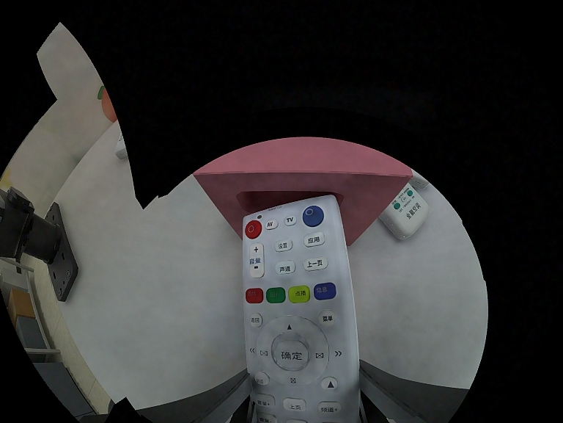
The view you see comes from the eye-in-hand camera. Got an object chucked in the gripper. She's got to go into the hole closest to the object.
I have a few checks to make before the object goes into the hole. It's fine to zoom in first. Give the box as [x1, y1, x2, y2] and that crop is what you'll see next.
[130, 83, 470, 423]
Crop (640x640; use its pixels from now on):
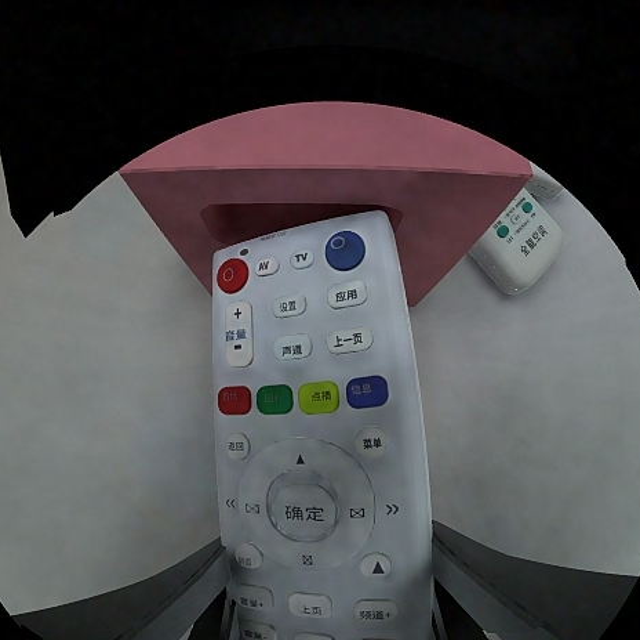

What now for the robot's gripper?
Tilt the object's rear end 6 degrees left, pivoting on its leading end. Twist it 21 degrees clockwise, as seen from its rear end. Shift the object 3.0 mm towards the camera. Then push it straight in.

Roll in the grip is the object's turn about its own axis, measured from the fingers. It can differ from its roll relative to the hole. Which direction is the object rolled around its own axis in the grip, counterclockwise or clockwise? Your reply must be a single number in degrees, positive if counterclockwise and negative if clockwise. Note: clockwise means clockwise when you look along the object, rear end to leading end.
18

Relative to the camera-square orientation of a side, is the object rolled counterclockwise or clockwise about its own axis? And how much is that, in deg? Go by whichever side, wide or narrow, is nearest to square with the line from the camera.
19 degrees counterclockwise
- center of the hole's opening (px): (301, 227)
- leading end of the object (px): (301, 237)
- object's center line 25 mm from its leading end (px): (308, 326)
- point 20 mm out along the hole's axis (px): (300, 298)
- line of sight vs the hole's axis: 63 degrees
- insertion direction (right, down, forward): [0.03, -0.91, 0.42]
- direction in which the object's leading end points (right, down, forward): [-0.06, -0.90, 0.44]
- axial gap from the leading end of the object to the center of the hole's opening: 1.6 mm
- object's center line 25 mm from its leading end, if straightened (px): (299, 327)
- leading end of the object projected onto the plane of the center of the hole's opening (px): (301, 232)
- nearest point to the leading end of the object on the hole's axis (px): (301, 232)
